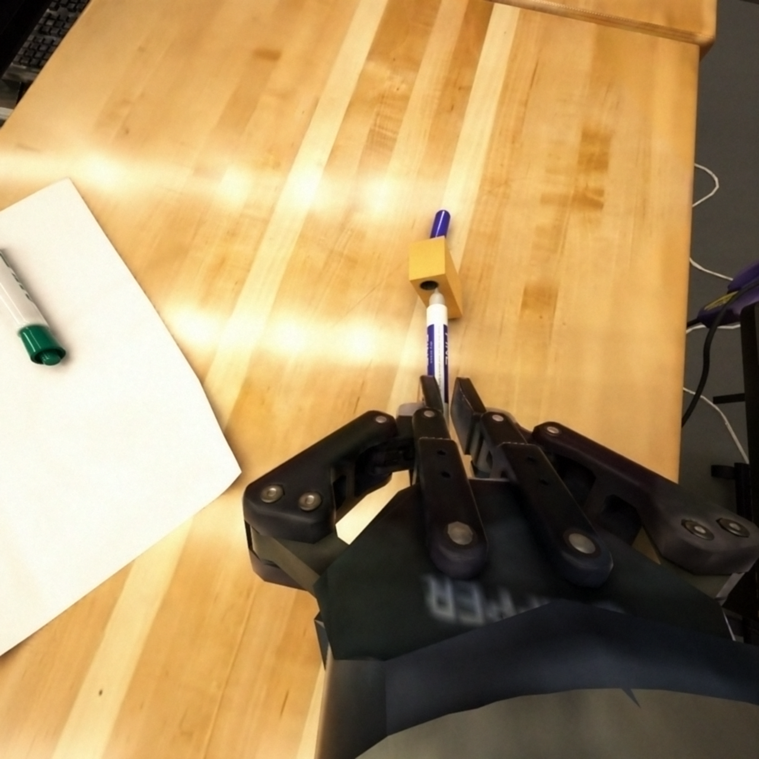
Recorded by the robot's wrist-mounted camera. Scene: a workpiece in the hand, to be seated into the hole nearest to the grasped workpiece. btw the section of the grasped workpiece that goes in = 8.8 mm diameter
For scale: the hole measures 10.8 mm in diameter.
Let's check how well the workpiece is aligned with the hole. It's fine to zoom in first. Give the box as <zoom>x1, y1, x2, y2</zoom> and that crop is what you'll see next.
<zoom>380, 250, 480, 350</zoom>
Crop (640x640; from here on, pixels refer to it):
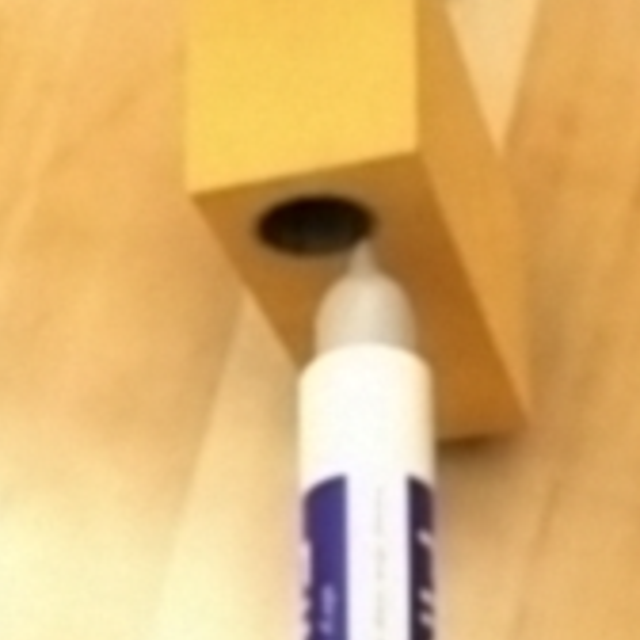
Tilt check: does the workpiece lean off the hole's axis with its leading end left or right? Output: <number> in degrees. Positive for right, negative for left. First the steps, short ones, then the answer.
Leading end at (363, 242)
30 mm back along its center line: (367, 530)
If it were straight, that would be at (366, 543)
The difference has a component of 0.7 px right
At about 11.33 px/mm, that's 0.7 / 11.33 = 0.1 mm
Its rear end leans asin(0.1 / 30) = 0° that way
Final answer: 0
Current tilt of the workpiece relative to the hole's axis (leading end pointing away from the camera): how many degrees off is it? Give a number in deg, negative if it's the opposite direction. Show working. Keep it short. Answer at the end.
If it were straight, the workpiece would be seen about 61° from end-on
It's seen about 56° from end-on
Its rear end leans 61 - 56 = 5° closer to the camera, so its leading end points farther from the camera
Final answer: 5
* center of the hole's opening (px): (314, 226)
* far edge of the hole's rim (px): (315, 255)
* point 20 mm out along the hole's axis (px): (315, 423)
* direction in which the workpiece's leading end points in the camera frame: [0.04, -0.95, 0.32]
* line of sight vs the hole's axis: 60°
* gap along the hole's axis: 1.7 mm
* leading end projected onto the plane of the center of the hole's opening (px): (363, 226)
